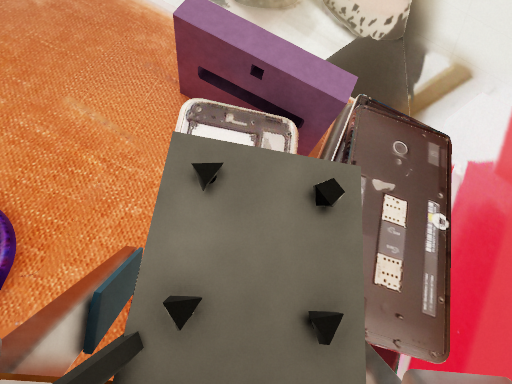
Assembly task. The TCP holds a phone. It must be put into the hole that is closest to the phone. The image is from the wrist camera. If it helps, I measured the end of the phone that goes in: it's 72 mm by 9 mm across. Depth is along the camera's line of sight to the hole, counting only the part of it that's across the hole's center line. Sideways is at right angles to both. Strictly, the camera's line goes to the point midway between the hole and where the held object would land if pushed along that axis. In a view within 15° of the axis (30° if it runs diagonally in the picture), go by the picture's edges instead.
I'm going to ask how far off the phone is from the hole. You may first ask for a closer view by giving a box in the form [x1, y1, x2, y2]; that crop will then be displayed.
[160, 20, 330, 190]
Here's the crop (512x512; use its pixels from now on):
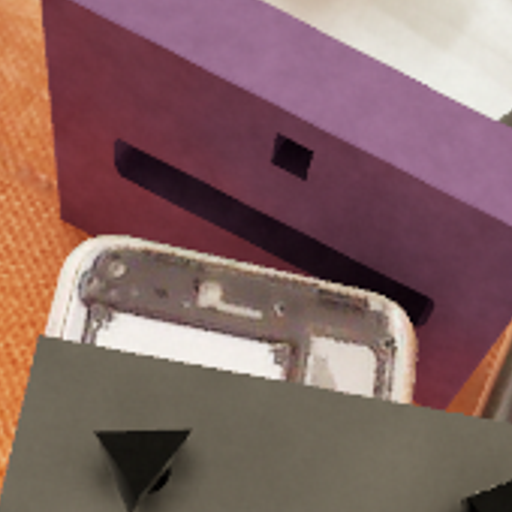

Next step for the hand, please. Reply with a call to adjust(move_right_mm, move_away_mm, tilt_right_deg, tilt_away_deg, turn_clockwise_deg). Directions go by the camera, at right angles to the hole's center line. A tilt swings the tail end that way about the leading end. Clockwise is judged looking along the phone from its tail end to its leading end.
adjust(-0.1, -2.1, -18, 1, -1)

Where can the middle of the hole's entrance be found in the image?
(271, 236)

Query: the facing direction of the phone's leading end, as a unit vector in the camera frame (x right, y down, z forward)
[0.13, -0.94, 0.32]

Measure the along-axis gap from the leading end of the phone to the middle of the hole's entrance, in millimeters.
9

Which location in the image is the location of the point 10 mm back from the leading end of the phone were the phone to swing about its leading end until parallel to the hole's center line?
(227, 308)

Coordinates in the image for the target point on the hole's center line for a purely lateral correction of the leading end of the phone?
(252, 267)

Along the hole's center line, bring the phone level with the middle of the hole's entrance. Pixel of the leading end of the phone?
(268, 241)
